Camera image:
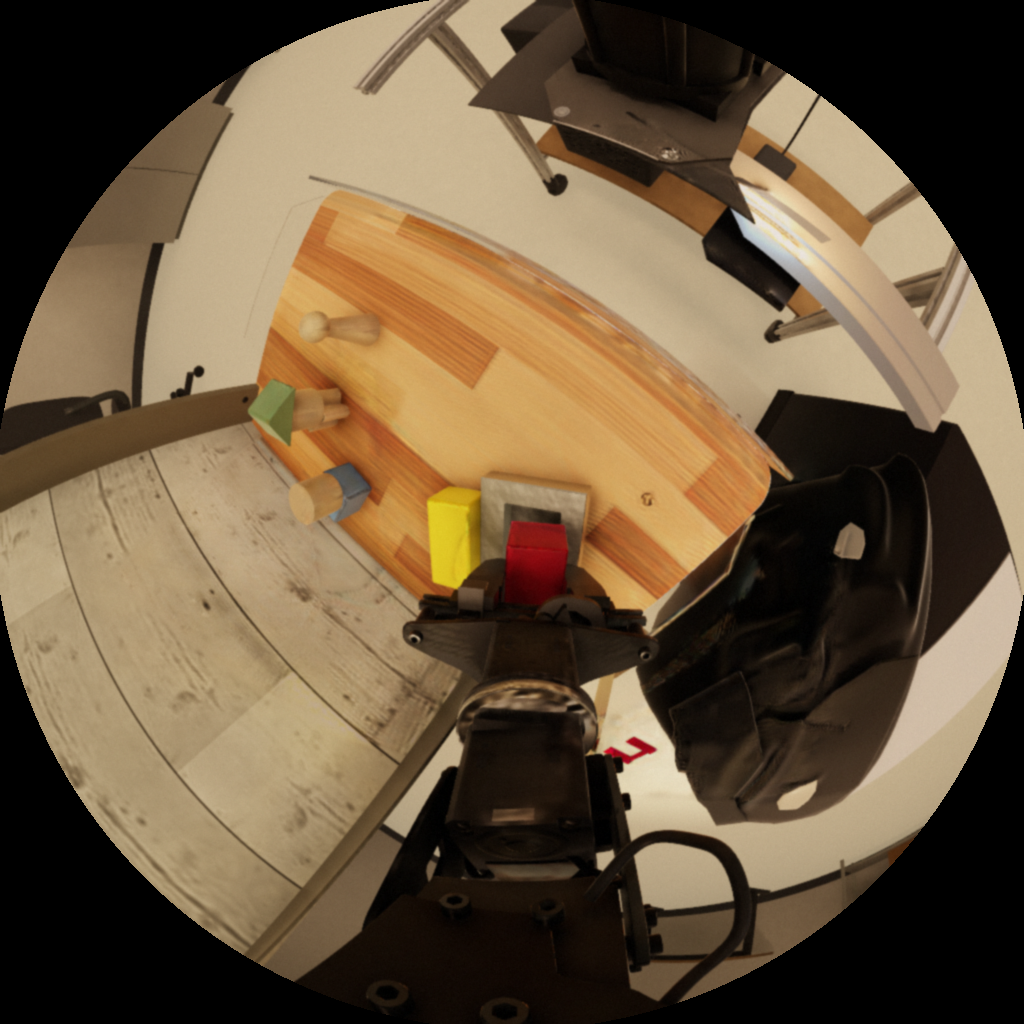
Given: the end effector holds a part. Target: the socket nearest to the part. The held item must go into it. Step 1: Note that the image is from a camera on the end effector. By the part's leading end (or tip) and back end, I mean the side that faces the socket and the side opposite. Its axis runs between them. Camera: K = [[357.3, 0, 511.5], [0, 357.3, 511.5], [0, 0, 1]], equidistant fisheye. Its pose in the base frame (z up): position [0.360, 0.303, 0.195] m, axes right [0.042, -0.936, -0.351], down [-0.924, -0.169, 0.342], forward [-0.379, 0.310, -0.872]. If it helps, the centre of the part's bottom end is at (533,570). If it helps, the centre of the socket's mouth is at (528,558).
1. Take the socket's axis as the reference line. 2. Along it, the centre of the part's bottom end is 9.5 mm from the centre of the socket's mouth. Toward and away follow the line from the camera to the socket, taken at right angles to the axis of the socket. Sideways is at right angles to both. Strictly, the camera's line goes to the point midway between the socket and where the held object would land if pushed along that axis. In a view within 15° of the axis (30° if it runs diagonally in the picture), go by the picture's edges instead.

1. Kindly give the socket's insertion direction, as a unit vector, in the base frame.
[0.00, 0.00, -1.00]
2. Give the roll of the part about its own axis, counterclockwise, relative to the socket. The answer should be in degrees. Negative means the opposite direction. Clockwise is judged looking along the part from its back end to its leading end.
0
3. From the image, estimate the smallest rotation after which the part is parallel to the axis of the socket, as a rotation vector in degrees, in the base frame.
[-16, 0, 0]
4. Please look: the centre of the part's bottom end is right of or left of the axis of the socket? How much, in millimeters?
6 mm right
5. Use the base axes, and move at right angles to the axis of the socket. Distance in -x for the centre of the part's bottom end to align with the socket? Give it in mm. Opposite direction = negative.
-2
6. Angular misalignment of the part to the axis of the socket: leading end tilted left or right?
Left
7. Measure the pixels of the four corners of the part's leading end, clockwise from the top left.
(511,520), (565,524), (553,614), (506,610)
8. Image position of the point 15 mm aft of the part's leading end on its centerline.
(533,585)
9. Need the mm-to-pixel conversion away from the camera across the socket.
1.4
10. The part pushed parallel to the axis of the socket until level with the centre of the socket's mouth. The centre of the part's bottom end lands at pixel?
(538,563)
